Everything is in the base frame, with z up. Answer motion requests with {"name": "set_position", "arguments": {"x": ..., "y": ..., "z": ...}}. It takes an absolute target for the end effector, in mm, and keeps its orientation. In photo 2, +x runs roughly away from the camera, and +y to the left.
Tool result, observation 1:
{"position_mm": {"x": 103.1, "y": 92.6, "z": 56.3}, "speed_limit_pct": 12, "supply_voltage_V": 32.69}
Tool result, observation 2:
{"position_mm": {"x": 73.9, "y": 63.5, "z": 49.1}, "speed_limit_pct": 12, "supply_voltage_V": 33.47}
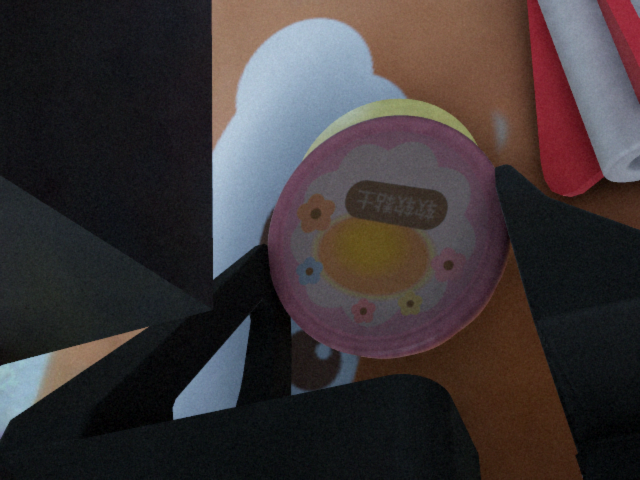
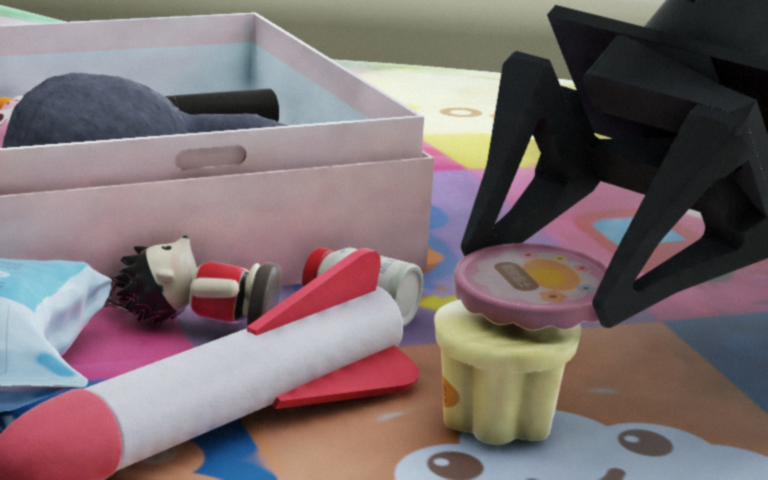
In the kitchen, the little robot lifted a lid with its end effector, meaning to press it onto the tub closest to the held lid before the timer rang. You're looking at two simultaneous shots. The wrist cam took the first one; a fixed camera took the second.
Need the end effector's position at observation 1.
{"x": 103.1, "y": 92.6, "z": 56.3}

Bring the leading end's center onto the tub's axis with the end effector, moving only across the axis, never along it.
{"name": "set_position", "arguments": {"x": 62.7, "y": 73.2, "z": 49.1}}
